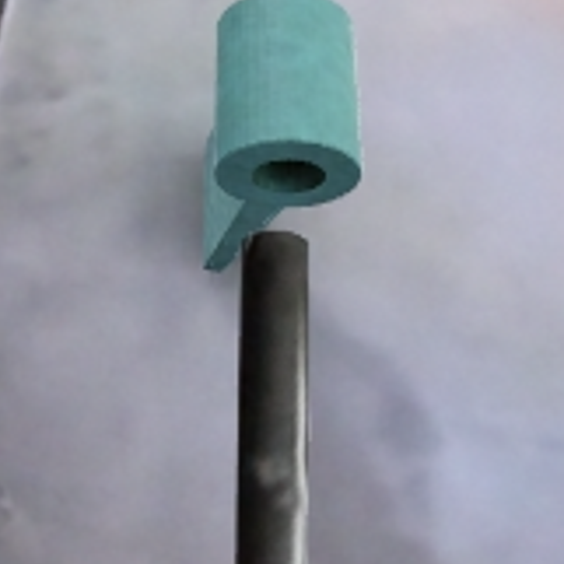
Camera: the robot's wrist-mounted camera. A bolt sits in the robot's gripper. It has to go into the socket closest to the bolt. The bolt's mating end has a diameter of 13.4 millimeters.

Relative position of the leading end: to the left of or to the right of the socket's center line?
Left
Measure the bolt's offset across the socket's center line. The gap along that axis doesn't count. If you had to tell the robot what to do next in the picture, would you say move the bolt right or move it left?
I'd say move it right.
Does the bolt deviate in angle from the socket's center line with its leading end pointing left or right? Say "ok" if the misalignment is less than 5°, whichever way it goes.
ok
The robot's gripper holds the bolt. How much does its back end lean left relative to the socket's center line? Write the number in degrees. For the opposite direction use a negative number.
1
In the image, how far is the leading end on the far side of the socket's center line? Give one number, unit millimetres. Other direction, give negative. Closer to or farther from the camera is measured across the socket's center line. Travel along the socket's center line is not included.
-2
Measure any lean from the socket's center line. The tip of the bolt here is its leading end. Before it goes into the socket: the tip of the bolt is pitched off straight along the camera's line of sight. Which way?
Toward the lens
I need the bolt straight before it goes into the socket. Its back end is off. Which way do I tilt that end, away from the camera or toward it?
Toward the camera.
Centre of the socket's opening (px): (288, 177)
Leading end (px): (274, 241)
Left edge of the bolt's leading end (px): (240, 241)
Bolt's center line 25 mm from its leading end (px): (273, 364)
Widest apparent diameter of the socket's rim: 75 px
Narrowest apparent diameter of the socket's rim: 34 px
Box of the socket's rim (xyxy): [251, 159, 325, 193]
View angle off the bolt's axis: 69°
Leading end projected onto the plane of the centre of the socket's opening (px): (274, 172)
